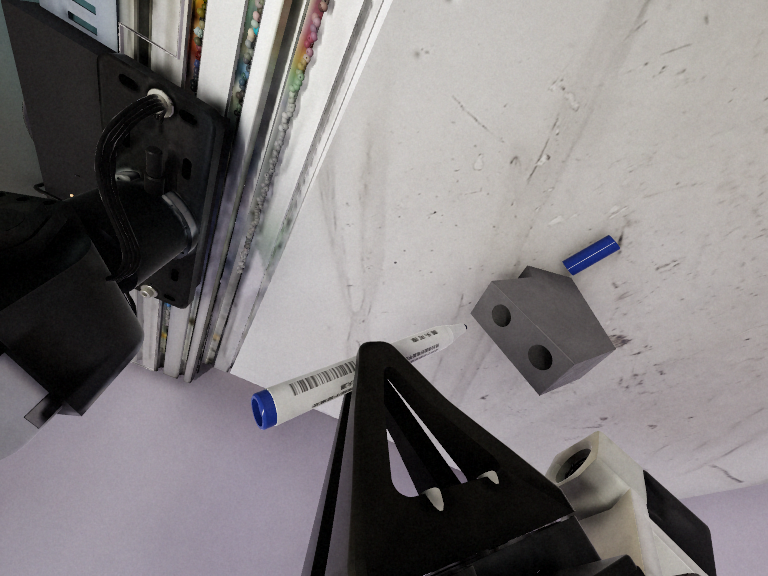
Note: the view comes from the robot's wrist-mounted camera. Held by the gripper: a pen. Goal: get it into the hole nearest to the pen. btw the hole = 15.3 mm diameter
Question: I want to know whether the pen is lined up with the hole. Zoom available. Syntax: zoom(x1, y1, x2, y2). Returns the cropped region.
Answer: zoom(360, 240, 540, 420)
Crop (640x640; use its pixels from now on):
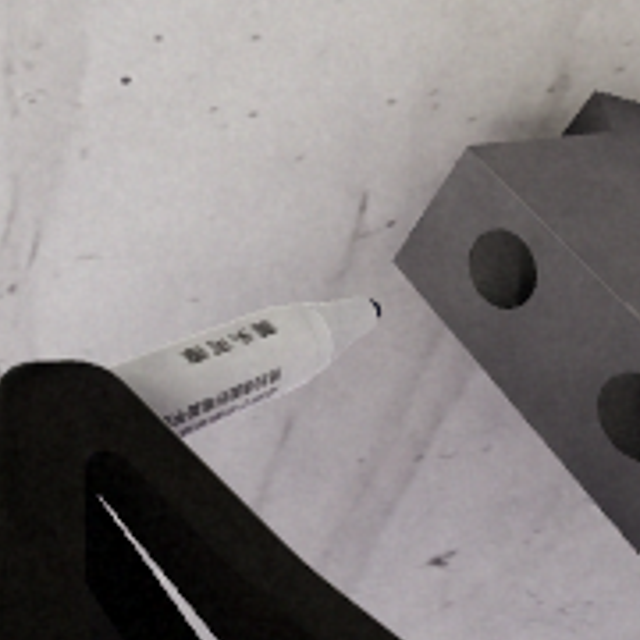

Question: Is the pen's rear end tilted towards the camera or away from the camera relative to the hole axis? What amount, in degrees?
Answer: towards, 11°

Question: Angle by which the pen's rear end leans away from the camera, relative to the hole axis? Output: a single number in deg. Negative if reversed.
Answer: -11

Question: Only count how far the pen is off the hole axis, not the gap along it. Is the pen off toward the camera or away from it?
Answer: away

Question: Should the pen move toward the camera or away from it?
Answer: toward

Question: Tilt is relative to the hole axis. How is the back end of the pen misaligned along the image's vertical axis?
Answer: Tilted down

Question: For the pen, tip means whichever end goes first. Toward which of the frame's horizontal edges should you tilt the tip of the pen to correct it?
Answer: Toward the bottom edge

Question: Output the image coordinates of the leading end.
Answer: (378, 307)

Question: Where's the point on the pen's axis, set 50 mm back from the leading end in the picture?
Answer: (189, 385)

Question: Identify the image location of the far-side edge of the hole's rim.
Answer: (469, 274)

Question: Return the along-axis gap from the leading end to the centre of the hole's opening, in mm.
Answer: 31.3 mm

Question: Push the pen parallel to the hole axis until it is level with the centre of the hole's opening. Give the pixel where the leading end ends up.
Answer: (497, 284)
